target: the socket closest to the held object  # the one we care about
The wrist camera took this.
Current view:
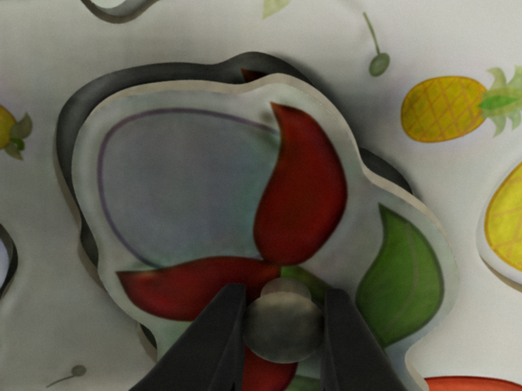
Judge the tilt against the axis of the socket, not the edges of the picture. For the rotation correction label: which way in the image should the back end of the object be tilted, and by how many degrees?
Right, 10°

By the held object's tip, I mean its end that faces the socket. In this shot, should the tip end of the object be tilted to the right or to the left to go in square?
It should be tilted to the left.

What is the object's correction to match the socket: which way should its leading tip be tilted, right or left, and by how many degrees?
Left, 10 degrees

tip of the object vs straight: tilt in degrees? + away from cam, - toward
+3°

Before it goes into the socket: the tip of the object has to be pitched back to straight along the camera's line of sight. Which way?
Toward the lens

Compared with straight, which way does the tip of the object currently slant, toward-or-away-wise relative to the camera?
Away from the camera

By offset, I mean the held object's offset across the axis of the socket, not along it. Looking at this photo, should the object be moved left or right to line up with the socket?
It should be moved left.

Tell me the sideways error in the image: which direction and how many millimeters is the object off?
Right, 3 mm

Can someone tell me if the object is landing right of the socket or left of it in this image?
It's landing right of it.
